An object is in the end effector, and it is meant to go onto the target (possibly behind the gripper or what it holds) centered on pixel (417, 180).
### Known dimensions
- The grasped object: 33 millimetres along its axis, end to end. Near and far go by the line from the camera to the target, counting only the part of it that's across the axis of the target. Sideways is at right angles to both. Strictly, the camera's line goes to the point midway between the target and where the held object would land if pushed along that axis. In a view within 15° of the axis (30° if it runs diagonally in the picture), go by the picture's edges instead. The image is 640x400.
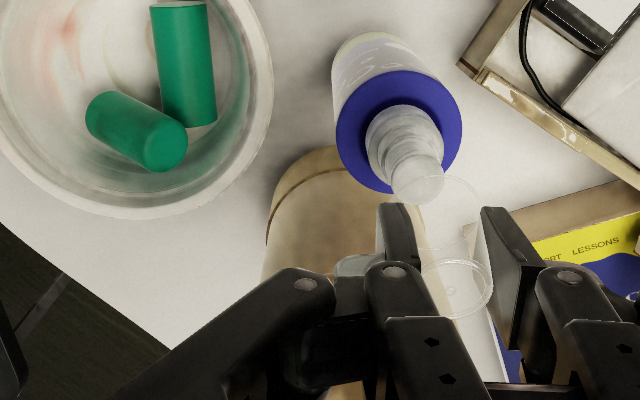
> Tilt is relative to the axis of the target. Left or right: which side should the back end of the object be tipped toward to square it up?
Right

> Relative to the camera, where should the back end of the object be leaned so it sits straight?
Toward the camera

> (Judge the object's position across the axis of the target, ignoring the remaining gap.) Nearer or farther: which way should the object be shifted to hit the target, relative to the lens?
Nearer

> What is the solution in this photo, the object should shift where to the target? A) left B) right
A
